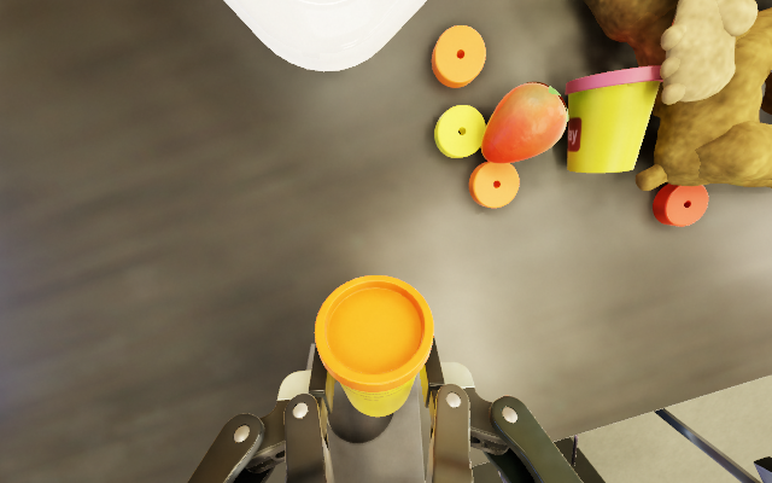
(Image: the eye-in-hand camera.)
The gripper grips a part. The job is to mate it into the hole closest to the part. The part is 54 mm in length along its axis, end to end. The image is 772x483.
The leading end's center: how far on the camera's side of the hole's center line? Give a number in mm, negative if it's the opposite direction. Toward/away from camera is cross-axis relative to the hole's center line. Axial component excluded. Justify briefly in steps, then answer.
Leading end at (378, 377), hole at (360, 397)
Gap along the axis ≈ 18.8 mm
Pushed straight in, it lands at (378, 388)
Its miss has a component of 5.3 px farther from the camera
Scale that way ≈ 1.86 px/mm
Offset = 5.3 / 1.86 = 2.8 mm
=> -2.8
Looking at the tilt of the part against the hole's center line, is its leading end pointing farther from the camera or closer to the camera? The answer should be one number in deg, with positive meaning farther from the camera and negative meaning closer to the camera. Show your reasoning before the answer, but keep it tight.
If it were straight, the part would be seen about 18° from end-on
It's seen about 23° from end-on
Its rear end leans 23 - 18 = 5° farther from the camera, so its leading end points closer to the camera
=> -5
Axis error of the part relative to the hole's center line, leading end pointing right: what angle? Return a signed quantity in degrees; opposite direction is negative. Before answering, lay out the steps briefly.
Leading end at (378, 377)
50 mm back along its center line: (374, 325)
If it were straight, that would be at (376, 335)
The difference has a component of 0.3 px left
At about 2.39 px/mm, that's 0.3 / 2.39 = 0.1 mm
Its rear end leans asin(0.1 / 50) = 0° that way
=> 0
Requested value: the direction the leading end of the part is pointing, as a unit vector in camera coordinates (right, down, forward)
[0.01, 0.76, 0.65]
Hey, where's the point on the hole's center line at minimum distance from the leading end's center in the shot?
(357, 386)
